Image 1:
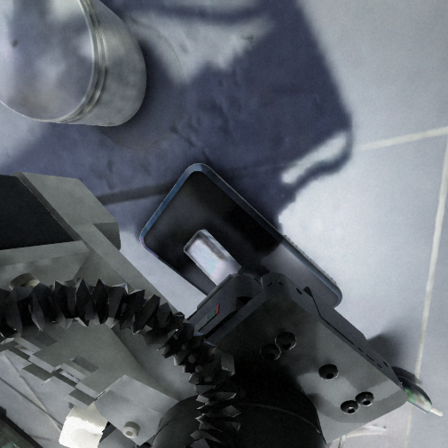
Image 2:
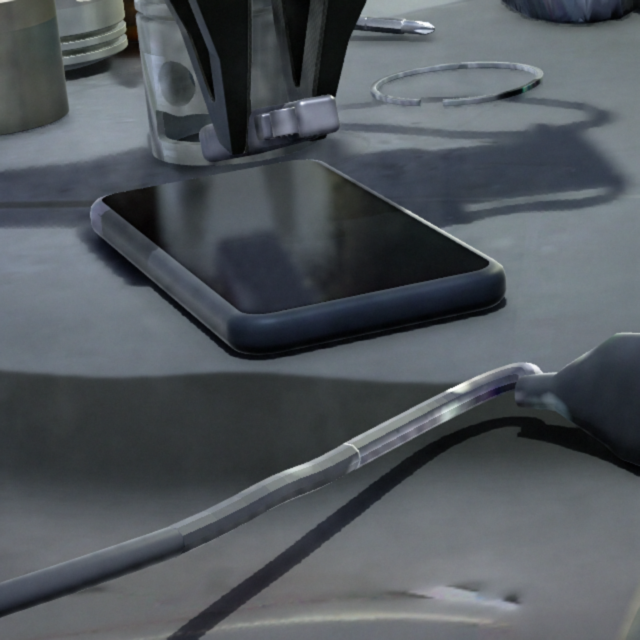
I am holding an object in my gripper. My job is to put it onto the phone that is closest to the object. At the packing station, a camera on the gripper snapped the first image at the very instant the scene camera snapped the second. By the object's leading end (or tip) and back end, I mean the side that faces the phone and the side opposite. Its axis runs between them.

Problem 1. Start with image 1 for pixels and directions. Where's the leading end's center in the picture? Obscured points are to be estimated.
(236, 278)
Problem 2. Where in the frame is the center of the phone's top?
(243, 271)
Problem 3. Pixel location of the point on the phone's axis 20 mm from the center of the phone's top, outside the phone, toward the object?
(242, 284)
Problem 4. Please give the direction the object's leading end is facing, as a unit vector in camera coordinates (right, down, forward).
[0.27, -0.29, 0.92]
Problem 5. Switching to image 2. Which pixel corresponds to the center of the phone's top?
(281, 228)
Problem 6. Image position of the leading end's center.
(269, 148)
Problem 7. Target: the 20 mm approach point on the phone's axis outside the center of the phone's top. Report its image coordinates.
(274, 160)
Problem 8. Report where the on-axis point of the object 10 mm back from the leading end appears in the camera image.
(263, 113)
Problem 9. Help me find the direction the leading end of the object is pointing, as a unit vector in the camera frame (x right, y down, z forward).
[0.18, 0.98, 0.05]
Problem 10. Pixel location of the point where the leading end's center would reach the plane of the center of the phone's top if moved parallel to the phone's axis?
(277, 223)
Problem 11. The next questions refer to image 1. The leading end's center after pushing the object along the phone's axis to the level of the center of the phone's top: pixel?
(238, 265)
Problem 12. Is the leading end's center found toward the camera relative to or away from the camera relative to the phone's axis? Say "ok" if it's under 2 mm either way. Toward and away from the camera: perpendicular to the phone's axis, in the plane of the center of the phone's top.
toward
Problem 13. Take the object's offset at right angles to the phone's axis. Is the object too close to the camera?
Yes.
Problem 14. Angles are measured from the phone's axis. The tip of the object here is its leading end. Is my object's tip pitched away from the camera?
Yes.
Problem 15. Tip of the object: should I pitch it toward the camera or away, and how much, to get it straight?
Toward, 9°
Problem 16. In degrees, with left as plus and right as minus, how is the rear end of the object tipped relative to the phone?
+13°
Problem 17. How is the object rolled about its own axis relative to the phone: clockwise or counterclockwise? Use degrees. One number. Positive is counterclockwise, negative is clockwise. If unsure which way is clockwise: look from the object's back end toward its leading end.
-1
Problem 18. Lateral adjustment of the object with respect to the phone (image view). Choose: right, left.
Right
